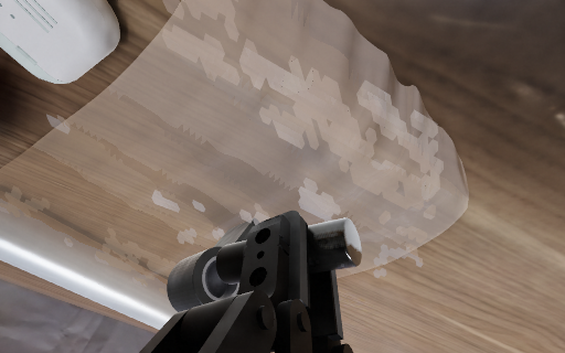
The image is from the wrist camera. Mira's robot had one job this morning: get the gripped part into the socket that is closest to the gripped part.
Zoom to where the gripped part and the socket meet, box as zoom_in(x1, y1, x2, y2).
zoom_in(150, 83, 420, 353)
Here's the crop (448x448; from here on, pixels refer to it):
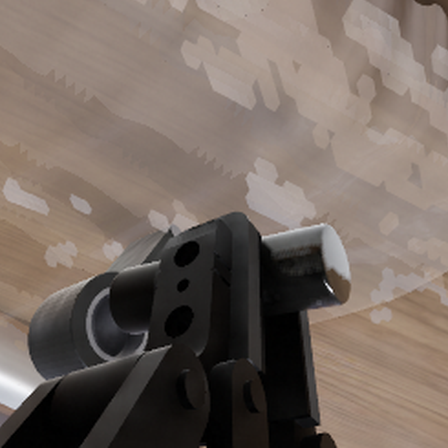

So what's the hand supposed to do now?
Tilt the gripped part's back end 5 degrees toward the top of the picture and 14 degrees toward the viewer, pivoting on its leading end. Move the gripped part 5.5 mm toward the bottom of the picture and 8.6 mm away from the viewer. Then slide it straight in.
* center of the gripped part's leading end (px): (129, 301)
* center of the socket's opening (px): (119, 323)
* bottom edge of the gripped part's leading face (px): (134, 334)
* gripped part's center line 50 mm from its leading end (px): (290, 271)
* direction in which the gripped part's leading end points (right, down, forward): [-0.84, 0.28, 0.46]
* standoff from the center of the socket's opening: 20.2 mm
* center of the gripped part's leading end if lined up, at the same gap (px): (157, 313)
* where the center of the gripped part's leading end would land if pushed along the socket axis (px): (92, 312)
